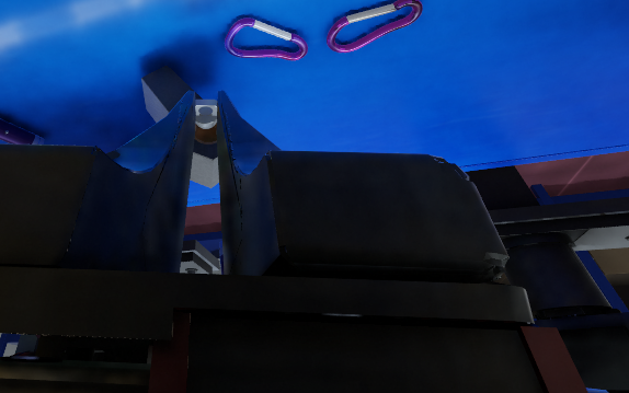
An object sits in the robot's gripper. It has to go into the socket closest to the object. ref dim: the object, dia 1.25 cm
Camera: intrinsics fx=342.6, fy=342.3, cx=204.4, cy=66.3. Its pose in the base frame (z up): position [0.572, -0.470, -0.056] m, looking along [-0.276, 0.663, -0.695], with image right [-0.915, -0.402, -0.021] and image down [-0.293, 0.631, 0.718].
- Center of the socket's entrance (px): [208, 129]
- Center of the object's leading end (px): [205, 120]
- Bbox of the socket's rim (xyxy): [193, 116, 223, 142]
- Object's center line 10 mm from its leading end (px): [205, 107]
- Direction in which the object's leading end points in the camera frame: [0.01, 0.71, 0.71]
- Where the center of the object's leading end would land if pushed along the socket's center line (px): [205, 136]

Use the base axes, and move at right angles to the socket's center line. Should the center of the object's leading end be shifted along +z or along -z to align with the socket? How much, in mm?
4.3 mm -z

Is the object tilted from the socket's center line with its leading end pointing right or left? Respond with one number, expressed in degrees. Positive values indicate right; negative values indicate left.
+2

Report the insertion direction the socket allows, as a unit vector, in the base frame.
[-0.38, 0.93, 0.00]

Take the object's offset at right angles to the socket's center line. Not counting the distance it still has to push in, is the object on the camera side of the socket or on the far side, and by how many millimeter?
On the camera side, 4.3 mm.

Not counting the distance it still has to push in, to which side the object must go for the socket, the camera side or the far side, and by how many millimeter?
To the far side, 4.3 mm.

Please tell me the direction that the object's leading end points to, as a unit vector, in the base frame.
[-0.41, 0.91, 0.02]
